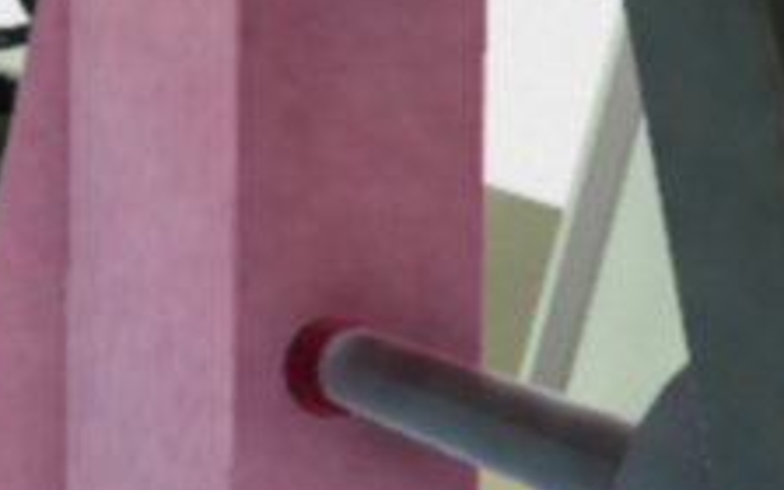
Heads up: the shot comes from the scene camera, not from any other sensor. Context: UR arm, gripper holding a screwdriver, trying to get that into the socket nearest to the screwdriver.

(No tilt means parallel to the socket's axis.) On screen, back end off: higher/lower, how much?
Lower, 2°

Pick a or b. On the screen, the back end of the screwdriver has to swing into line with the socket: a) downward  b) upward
b

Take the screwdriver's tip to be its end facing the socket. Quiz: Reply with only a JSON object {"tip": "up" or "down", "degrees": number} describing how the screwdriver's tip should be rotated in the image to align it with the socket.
{"tip": "down", "degrees": 2}
